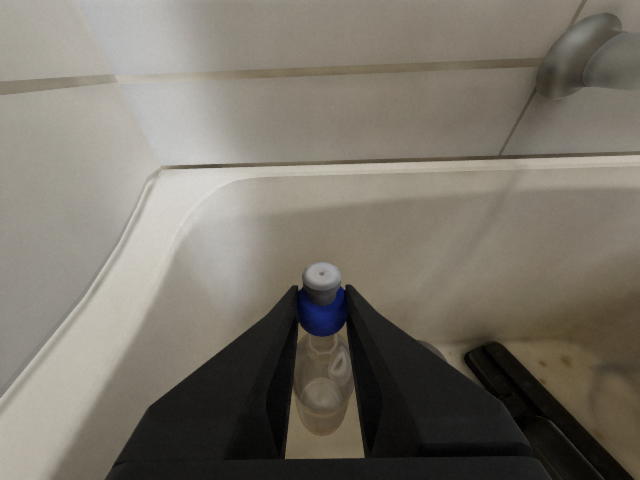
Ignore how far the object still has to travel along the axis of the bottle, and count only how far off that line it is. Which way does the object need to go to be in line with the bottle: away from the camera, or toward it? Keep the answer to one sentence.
It needs to go away from the camera.
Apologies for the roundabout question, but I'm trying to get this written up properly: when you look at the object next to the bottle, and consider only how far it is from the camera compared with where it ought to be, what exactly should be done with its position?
Move it farther from the camera
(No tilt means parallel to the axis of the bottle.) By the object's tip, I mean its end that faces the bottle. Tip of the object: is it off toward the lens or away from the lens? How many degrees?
Toward the lens, 6°
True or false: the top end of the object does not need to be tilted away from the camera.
True
